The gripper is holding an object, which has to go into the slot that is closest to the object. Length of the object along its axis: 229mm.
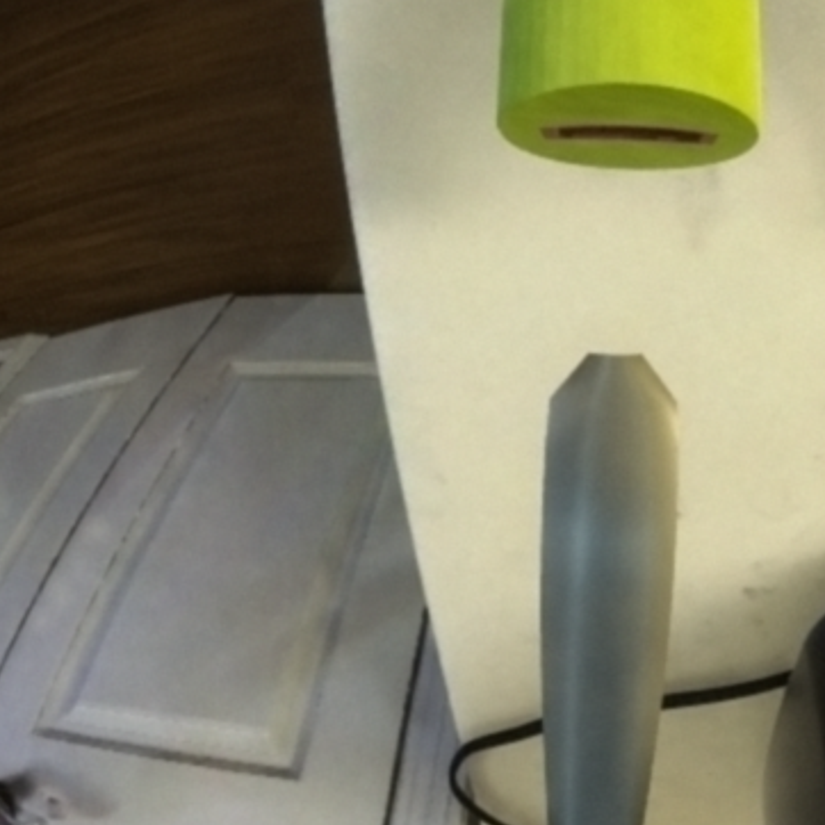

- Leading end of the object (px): [615, 353]
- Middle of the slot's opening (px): [628, 132]
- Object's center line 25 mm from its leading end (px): [609, 548]
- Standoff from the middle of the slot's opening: 30 mm
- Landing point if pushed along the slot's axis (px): [621, 126]
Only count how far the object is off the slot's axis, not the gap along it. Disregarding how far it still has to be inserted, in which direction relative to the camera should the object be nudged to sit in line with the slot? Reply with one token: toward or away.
away
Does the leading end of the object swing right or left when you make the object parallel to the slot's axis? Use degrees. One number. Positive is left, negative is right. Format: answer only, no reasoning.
-0.3
